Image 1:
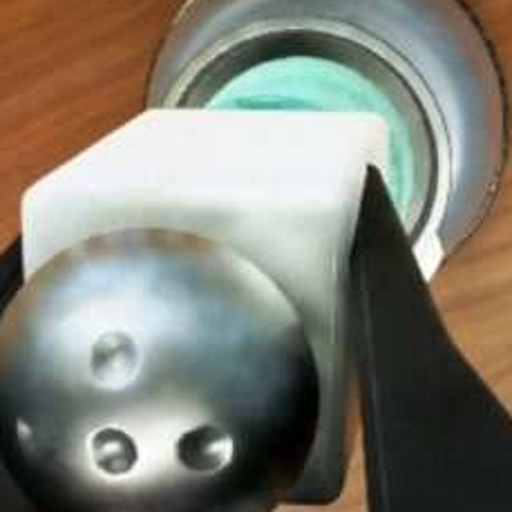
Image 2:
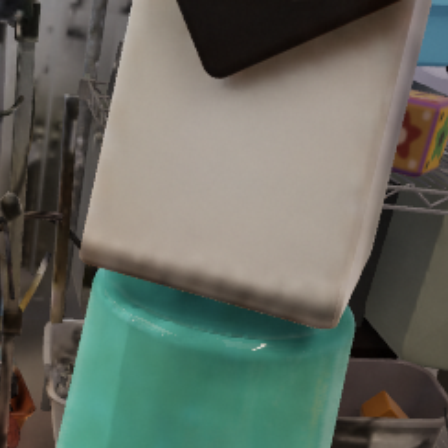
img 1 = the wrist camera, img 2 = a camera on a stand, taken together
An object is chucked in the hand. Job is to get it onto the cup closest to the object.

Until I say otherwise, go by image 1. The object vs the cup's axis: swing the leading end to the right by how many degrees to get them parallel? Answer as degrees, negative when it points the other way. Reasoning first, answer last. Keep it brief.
Leading end at [263, 230]
50 mm back along its center line: [197, 326]
If it were straight, that would be at [205, 320]
The difference has a component of 7.9 px to the left
At about 10.24 px/mm, that's 7.9 / 10.24 = 0.8 mm
Its tail end leans asin(0.8 / 50) = 1° that way, so its leading end points to the right
Answer: -1

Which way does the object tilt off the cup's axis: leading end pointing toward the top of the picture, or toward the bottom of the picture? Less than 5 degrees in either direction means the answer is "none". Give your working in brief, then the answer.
Leading end at [263, 230]
50 mm back along its center line: [197, 326]
If it were straight, that would be at [205, 320]
The difference has a component of 6.6 px toward the bottom of the picture
At about 10.06 px/mm, that's 6.6 / 10.06 = 0.7 mm
Its tail end leans asin(0.7 / 50) = 1° that way, so its leading end points toward the top of the picture
Answer: none

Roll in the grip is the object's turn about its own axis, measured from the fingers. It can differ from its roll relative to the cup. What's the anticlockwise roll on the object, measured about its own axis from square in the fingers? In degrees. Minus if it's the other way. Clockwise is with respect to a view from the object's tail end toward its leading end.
-8

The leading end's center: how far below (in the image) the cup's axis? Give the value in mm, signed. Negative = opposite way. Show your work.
Leading end at [263, 230], cup at [264, 224]
Gap along the axis ≈ 4.7 mm
Pushed straight on, it lands at [267, 225]
Its miss has a component of 0.8 px toward the bottom of the picture
Scale that way ≈ 6.65 px/mm
Offset = 0.8 / 6.65 = 0.1 mm
Answer: 0.1
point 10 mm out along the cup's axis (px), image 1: [256, 236]
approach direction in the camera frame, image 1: [0.04, -0.18, 0.98]
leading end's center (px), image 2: [232, 257]
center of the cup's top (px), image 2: [224, 288]
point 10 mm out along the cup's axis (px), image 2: [238, 223]
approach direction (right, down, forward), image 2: [-0.10, 0.88, 0.46]
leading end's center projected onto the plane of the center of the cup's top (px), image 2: [225, 287]
